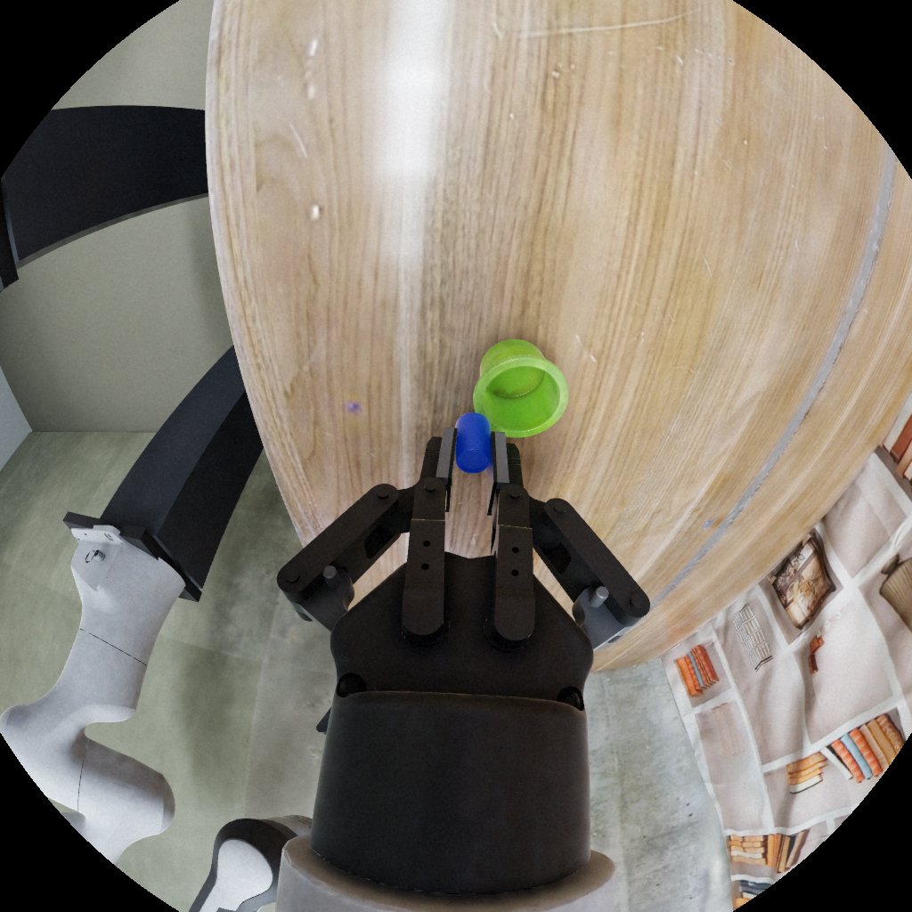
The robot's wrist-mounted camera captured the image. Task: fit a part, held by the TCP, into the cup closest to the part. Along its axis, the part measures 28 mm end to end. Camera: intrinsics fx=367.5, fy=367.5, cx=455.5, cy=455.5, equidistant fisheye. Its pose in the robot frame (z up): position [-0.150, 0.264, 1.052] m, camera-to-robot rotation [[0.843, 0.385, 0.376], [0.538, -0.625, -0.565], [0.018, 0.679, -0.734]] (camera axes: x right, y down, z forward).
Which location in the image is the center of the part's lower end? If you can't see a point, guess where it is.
(472, 426)
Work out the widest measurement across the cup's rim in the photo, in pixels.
78
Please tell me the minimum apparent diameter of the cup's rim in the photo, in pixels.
63
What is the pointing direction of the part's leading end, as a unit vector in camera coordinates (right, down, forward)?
[0.04, -0.66, 0.75]
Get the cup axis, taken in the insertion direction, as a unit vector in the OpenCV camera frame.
[-0.02, -0.68, 0.73]
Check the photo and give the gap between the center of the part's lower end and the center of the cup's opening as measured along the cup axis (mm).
7
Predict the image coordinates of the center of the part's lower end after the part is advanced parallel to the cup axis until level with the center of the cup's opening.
(472, 418)
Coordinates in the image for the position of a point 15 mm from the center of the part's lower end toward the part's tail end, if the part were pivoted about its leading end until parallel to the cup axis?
(474, 445)
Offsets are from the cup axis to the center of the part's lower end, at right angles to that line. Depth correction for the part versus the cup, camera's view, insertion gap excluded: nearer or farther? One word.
nearer
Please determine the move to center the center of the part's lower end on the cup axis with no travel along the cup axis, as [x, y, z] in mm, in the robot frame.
[15.6, 24.1, 0.0]
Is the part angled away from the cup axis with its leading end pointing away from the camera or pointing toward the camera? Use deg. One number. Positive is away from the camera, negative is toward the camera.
2
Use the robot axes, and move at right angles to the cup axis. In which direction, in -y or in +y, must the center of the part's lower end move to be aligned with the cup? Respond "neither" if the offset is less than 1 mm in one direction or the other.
+y
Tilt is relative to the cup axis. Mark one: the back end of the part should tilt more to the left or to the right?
right
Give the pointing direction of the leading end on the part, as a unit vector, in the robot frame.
[0.06, 0.01, -1.00]
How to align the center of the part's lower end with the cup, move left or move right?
right
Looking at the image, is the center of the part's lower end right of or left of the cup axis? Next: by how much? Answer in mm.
28 mm left
